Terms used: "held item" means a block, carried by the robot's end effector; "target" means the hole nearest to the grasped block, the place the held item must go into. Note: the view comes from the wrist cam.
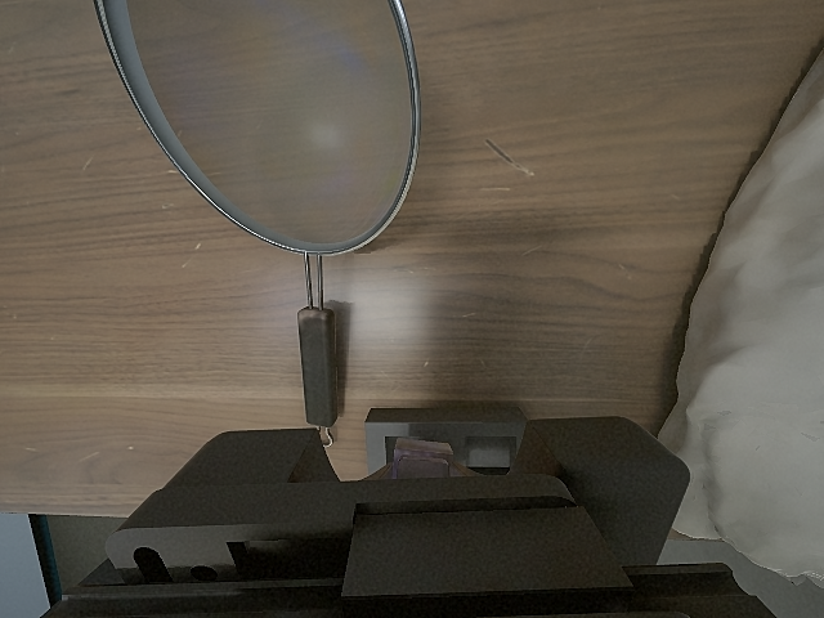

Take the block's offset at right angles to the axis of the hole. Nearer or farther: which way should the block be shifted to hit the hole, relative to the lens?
Farther

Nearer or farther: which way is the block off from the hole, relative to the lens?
Nearer

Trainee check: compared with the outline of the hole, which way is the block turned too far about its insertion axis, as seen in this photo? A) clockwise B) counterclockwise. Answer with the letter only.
A

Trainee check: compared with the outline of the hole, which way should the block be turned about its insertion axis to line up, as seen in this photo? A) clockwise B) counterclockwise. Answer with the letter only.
B

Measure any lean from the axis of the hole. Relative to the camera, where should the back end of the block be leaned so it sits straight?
Away from the camera

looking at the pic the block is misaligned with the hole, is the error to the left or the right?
to the right

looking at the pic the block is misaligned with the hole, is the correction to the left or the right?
to the left

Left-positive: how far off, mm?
-7.1 mm
